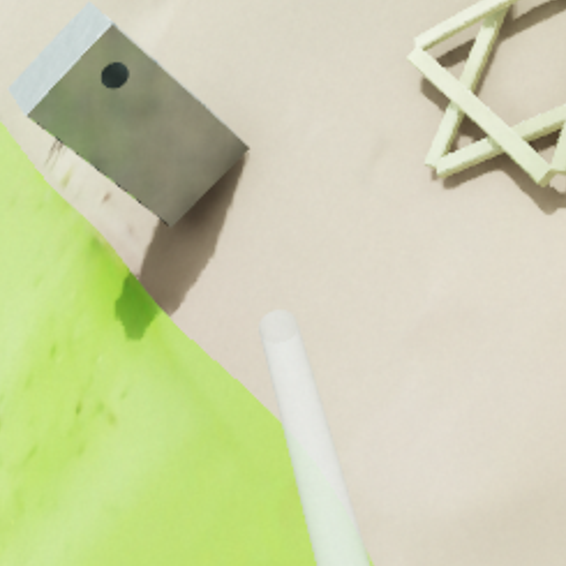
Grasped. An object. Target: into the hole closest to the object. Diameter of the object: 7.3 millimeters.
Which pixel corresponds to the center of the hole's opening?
(114, 75)
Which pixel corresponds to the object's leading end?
(278, 326)
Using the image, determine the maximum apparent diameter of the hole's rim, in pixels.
29
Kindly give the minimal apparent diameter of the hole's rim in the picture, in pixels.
25
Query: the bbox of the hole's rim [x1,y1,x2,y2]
[100, 62, 128, 88]
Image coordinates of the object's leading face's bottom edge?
(277, 343)
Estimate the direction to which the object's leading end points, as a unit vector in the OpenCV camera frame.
[-0.11, -0.69, 0.71]
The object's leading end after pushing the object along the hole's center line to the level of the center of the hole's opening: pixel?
(83, 81)
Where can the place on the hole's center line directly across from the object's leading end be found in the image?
(322, 316)
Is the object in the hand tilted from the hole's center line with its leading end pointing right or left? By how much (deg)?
16.3° right
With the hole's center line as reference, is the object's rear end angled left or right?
Left
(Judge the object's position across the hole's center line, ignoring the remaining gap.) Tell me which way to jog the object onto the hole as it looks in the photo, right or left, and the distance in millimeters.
Right, 9.0 millimeters
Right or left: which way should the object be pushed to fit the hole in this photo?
It should be pushed to the right.
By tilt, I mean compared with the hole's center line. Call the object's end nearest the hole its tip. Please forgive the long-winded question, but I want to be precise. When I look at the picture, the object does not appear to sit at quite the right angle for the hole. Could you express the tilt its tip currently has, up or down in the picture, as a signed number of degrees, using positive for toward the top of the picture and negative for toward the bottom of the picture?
-3.5°
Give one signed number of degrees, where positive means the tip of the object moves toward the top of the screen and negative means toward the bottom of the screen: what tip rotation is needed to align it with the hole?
3.5
